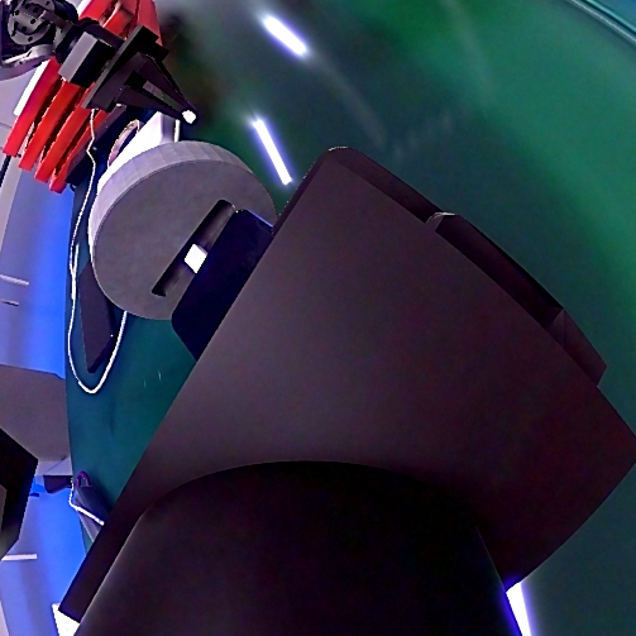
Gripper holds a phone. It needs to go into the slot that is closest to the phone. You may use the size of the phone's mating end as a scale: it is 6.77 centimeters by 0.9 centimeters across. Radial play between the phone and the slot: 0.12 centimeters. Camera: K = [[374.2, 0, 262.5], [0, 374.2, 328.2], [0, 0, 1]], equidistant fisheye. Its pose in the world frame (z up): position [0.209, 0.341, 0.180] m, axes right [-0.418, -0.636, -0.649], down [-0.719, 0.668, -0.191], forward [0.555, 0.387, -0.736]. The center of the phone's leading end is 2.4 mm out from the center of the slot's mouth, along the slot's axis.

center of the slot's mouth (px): (190, 250)
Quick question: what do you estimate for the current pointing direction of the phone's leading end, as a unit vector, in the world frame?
[0.98, 0.19, 0.07]
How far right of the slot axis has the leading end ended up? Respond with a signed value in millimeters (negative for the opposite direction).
+0.3
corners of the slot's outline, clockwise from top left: (220, 197), (236, 206), (165, 297), (149, 292)
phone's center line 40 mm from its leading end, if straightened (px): (216, 301)
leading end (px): (192, 252)
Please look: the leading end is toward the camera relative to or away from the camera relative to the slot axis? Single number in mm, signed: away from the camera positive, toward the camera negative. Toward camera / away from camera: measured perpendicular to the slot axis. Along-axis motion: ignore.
-0.2
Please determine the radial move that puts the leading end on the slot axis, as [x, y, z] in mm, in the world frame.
[0.0, 0.3, 0.0]
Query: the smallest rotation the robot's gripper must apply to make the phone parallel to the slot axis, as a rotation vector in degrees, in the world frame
[0, 4, -11]
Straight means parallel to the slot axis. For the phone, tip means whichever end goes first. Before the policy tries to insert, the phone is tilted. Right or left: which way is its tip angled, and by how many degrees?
Left, 11 degrees
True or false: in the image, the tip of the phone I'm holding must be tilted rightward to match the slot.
True
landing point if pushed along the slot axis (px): (190, 250)
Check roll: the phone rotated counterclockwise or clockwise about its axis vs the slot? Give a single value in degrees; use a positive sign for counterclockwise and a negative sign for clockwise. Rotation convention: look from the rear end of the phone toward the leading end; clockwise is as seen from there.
0
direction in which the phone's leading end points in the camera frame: [-0.58, -0.59, 0.57]
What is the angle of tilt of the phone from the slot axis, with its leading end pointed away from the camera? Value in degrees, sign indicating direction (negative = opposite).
+3
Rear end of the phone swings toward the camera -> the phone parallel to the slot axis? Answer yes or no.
no
